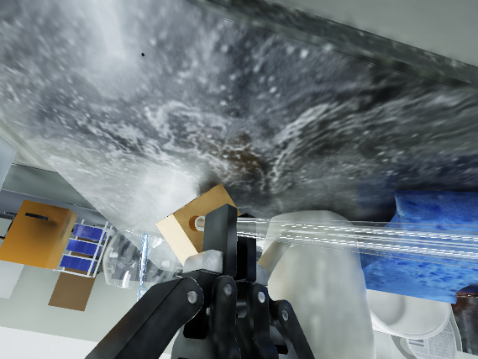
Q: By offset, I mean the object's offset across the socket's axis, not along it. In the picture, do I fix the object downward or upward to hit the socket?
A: Fix it upward in the picture.
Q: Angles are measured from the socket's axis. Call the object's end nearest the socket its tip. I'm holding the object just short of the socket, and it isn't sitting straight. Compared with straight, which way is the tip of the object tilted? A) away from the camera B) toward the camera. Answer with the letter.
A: B
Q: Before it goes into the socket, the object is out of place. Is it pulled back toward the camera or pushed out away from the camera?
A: Pushed out
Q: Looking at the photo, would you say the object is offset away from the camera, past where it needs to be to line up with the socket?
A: Yes
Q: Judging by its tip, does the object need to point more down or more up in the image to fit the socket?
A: down
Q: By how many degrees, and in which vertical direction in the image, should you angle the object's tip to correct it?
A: 12.5° down
